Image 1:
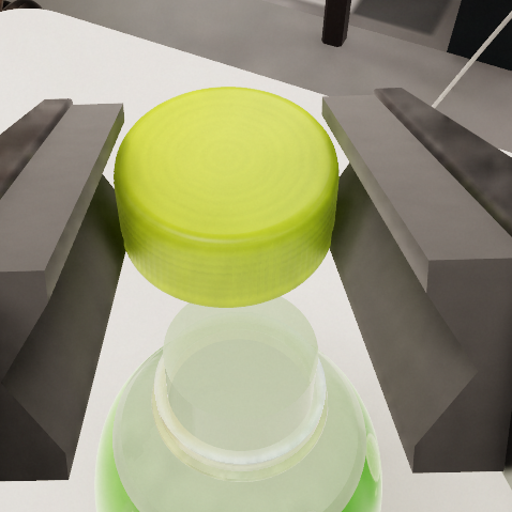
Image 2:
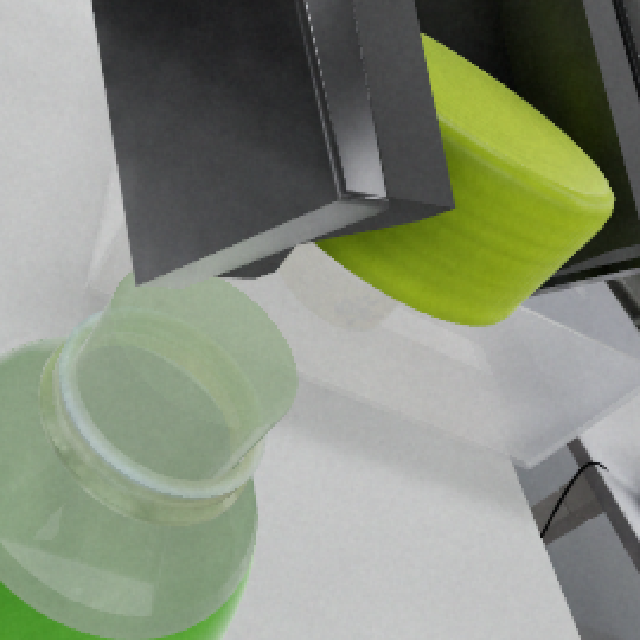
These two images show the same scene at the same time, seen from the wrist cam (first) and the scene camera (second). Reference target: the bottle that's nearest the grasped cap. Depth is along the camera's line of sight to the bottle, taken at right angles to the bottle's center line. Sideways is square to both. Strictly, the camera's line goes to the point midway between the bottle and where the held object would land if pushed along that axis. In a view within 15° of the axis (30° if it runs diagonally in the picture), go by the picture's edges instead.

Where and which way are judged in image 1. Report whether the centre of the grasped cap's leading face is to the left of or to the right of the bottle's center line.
left

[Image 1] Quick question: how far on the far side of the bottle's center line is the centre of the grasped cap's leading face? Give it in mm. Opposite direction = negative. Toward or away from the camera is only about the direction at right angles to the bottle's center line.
5.3

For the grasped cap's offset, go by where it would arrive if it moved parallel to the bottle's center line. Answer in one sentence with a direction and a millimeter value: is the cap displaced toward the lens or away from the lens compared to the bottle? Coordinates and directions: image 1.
It is displaced 5.3 mm away from the lens.
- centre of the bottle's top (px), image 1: (240, 349)
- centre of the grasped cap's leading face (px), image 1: (226, 219)
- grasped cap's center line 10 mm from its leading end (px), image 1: (225, 171)
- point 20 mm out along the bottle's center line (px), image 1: (241, 277)
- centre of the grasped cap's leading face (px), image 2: (377, 206)
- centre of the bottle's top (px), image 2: (208, 338)
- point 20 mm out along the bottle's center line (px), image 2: (297, 218)
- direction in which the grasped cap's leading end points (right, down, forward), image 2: [-0.44, 0.69, 0.58]
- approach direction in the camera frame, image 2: [-0.43, 0.68, 0.59]
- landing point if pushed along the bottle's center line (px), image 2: (239, 373)
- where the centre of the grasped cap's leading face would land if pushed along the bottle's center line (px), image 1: (227, 322)
